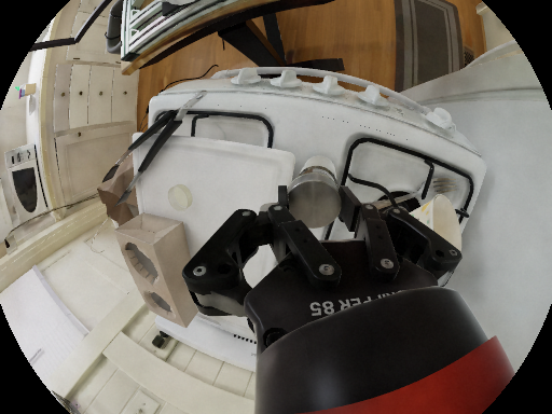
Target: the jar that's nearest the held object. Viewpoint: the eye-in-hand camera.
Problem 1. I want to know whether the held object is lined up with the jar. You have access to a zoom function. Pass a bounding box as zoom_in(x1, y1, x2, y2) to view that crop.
zoom_in(260, 120, 370, 230)
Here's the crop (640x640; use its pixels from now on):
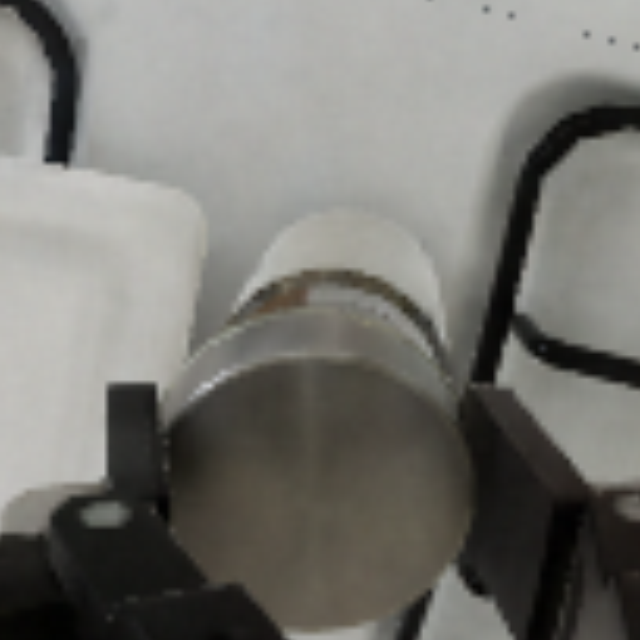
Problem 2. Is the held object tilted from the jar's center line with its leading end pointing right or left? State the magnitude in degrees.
left, 7.1°
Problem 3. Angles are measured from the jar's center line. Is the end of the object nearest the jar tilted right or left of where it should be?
left
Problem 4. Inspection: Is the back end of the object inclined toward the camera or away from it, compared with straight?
The back end is inclined 8.0° away from the camera.
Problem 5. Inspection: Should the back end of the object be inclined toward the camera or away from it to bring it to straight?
The back end should be inclined 8.0° toward the camera.
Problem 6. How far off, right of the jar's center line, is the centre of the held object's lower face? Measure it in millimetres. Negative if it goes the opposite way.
-1.2
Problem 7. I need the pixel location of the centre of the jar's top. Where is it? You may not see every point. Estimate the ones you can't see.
(325, 415)
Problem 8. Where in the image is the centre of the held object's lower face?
(309, 454)
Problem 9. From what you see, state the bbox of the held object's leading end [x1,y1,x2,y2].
[151, 306, 466, 583]
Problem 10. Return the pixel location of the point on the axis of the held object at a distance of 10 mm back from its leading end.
(311, 490)
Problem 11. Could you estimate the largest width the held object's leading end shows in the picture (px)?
315 px
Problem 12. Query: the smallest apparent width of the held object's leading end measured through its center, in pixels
276 px
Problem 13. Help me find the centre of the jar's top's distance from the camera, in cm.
19.2 cm
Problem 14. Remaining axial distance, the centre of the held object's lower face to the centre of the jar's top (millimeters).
Can't tell exactly at this size: probably 14 to 35 mm. A closer look would help.
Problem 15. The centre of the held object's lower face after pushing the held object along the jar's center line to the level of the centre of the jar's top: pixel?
(320, 402)
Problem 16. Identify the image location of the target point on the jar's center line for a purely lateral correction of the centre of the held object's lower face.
(315, 468)
